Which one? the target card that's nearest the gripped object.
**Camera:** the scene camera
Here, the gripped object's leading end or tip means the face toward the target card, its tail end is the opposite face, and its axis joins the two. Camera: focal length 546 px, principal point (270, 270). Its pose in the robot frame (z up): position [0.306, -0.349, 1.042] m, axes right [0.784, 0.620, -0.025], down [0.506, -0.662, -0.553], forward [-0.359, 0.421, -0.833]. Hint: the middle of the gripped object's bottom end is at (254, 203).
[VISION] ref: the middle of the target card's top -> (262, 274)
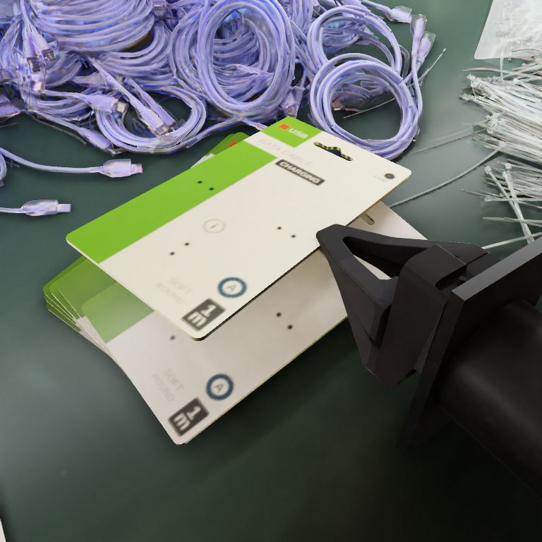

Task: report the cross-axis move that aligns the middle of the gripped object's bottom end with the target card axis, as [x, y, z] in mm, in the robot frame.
[22.2, -22.3, 0.0]

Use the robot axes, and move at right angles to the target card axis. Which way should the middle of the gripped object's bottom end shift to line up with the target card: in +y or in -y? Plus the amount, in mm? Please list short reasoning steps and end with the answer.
Move right ≈ 1.3 mm, along [0.74, 0.67, 0.00]
Move away from the camera ≈ -31.4 mm, along [-0.67, 0.74, 0.00]
y: 1.3 × 0.67 + -31.4 × 0.74 = -22.4 mm
So: 22.4 mm -y

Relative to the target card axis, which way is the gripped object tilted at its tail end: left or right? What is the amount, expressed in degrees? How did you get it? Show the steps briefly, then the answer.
Leading end at (254, 203)
10 mm back along its center line: (255, 188)
If it were straight, that would be at (253, 191)
The difference has a component of 1.4 px right
At about 1.81 px/mm, that's 1.4 / 1.81 = 0.8 mm
Its tail end leans asin(0.8 / 10) = 5° that way, so its leading end points left
So: 5° right

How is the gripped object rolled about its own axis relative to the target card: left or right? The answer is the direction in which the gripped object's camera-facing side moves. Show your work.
Across its leading end, its midline runs from (192, 169) to (326, 242)
Matched to the target card, that would run from (203, 164) to (315, 250)
So it's rolled about 10° right
So: right

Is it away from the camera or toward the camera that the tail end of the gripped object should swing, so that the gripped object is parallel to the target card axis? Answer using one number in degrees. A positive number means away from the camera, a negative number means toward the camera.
-13

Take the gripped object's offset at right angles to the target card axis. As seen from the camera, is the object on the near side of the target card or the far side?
far

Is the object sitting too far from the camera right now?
Yes

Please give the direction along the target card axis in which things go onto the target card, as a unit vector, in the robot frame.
[0.00, 0.00, -1.00]
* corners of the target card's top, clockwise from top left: (75, 306), (321, 151), (438, 244), (178, 448)
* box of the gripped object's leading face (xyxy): [60, 118, 415, 343]
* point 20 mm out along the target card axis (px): (260, 254)
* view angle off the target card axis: 33°
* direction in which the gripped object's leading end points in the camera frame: [-0.04, 0.73, 0.68]
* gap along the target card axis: 25.6 mm
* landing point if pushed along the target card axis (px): (256, 231)
